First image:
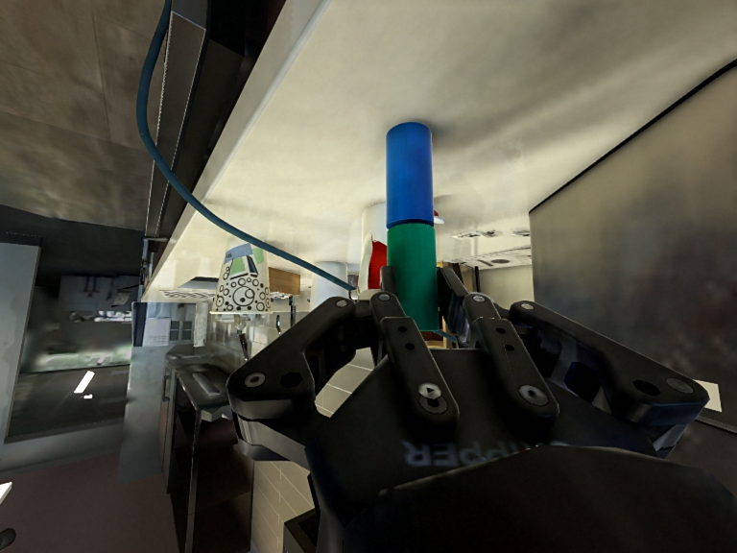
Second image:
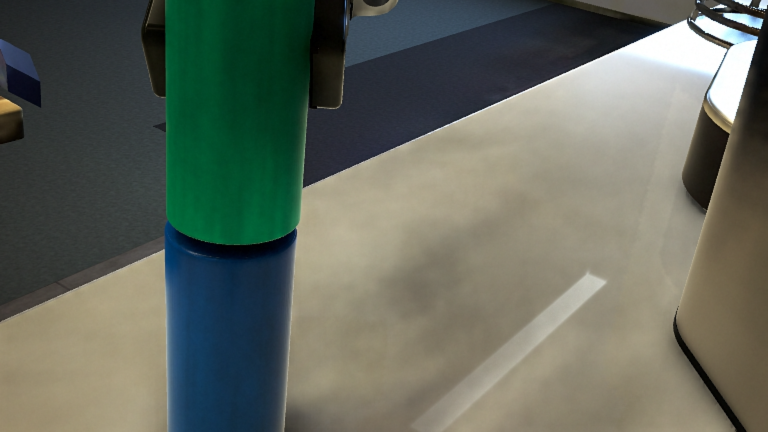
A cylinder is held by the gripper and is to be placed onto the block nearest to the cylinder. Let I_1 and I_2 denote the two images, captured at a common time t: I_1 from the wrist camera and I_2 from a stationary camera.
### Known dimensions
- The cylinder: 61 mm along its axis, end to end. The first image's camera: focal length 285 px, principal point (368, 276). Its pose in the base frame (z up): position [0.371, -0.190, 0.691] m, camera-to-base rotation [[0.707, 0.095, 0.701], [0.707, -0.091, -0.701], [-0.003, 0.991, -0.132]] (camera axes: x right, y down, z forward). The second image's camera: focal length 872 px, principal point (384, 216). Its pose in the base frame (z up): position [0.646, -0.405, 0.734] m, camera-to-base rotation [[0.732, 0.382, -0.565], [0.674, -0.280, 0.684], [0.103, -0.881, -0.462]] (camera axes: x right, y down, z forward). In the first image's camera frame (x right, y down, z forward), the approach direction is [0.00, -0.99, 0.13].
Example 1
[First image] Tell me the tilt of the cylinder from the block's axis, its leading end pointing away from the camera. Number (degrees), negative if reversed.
3
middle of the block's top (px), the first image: (409, 226)
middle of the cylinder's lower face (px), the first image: (410, 231)
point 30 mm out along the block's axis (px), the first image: (410, 274)
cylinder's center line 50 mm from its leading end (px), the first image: (412, 312)
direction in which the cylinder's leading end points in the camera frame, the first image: [0.00, -0.98, 0.18]
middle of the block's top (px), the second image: (231, 226)
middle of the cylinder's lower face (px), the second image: (234, 216)
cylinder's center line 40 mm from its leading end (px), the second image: (239, 40)
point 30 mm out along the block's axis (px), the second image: (235, 101)
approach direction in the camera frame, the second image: [-0.10, 0.88, 0.46]
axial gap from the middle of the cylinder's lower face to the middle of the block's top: 2.8 mm
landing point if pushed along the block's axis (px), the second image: (233, 227)
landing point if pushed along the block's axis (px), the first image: (410, 227)
